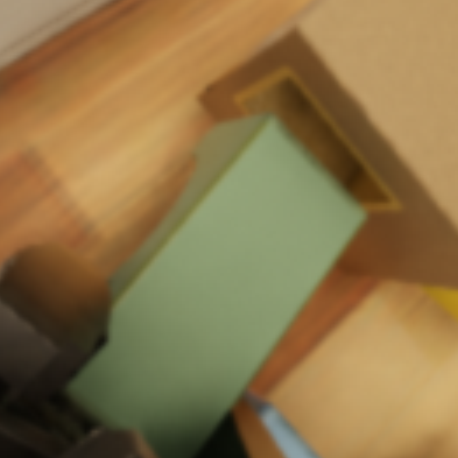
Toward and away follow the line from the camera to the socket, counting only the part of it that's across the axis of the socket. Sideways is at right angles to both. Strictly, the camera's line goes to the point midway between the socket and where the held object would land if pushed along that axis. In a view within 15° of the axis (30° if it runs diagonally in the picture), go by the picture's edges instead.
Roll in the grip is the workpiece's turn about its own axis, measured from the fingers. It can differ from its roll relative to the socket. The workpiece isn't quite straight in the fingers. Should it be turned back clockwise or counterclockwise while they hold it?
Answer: It should be turned back counterclockwise, 5.9 degrees.
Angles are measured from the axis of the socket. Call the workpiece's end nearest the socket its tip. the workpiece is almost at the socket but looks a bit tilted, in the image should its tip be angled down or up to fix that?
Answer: its tip should be angled down.
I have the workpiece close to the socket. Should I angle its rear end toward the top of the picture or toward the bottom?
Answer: Top
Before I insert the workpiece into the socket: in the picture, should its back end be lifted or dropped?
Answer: Lifted
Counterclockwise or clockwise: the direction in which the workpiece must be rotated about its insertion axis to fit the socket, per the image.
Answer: counterclockwise
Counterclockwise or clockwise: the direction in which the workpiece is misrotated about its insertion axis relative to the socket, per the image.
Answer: clockwise
